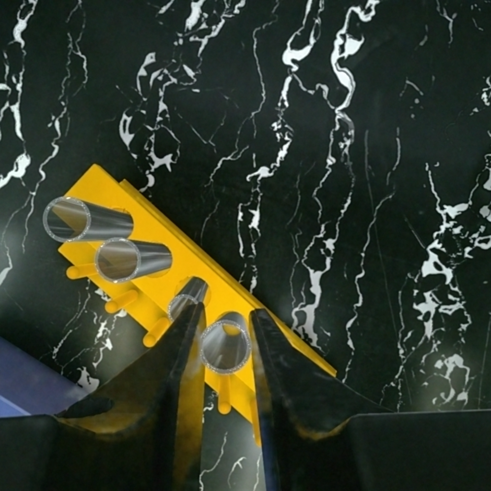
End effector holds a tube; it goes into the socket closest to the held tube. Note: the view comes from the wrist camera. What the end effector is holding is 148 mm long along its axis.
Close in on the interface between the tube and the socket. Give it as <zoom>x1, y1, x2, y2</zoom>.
<zoom>170, 280, 270, 380</zoom>
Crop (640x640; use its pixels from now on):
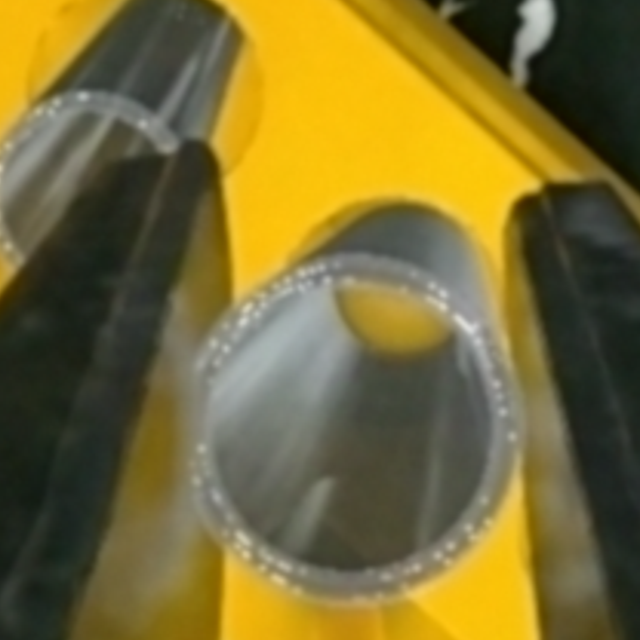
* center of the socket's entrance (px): (391, 310)
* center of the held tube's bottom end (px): (404, 279)
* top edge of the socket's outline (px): (391, 196)
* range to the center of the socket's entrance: 28.3 cm
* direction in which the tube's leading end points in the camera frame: [-0.01, 0.13, 0.99]
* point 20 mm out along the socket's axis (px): (394, 352)
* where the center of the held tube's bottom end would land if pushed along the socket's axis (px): (404, 276)
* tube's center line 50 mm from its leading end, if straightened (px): (418, 391)
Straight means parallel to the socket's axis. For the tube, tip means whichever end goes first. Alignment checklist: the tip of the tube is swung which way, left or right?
right
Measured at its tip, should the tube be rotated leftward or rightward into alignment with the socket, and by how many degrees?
Leftward, 2°
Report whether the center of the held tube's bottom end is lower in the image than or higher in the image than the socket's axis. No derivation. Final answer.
higher
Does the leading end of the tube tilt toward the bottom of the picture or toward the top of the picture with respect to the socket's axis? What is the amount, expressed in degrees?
down, 7°
